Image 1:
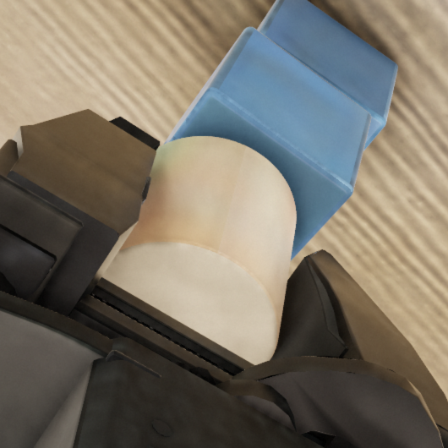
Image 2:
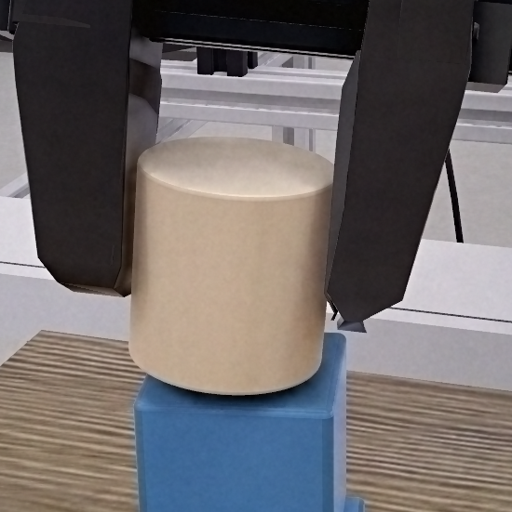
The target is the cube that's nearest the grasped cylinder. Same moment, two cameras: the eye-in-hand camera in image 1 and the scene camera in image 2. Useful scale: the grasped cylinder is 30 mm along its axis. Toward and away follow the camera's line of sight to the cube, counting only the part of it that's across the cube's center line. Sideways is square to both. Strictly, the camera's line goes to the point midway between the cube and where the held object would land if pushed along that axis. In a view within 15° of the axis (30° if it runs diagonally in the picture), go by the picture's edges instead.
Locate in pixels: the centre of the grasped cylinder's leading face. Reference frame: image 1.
(210, 210)
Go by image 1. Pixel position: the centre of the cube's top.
(236, 198)
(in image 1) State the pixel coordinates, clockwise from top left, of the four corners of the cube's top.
(209, 85), (357, 193), (259, 297), (123, 203)
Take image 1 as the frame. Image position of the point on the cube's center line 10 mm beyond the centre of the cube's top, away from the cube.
(221, 229)
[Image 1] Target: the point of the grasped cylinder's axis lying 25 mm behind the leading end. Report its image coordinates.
(183, 303)
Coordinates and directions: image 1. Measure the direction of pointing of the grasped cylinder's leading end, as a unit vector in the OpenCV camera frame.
[0.13, -0.57, 0.81]
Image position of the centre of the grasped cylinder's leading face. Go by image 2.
(224, 354)
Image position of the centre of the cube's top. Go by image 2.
(243, 365)
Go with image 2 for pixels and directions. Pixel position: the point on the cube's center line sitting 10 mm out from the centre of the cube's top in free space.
(242, 304)
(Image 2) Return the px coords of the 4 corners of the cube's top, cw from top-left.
(165, 324), (348, 330), (333, 412), (129, 404)
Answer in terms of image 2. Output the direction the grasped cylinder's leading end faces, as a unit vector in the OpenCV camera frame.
[-0.06, 0.93, 0.37]
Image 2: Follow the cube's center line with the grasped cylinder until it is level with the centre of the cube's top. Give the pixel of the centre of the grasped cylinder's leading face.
(225, 373)
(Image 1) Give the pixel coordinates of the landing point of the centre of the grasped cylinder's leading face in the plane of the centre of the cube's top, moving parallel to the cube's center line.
(215, 201)
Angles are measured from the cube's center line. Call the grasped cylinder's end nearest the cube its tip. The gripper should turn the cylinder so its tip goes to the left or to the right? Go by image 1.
So the tip goes to the right.
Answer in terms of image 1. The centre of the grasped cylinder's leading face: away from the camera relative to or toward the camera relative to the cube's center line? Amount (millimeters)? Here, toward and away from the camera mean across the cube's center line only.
away, 2.4 mm
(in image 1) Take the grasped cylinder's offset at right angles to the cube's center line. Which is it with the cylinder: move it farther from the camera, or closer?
Move it closer to the camera, 2.4 mm.
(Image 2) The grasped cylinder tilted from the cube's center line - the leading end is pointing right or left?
left
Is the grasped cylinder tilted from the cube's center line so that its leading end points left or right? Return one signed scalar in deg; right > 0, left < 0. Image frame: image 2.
-5
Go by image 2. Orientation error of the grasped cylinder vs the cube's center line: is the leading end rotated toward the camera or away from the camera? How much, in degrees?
toward, 1 degree
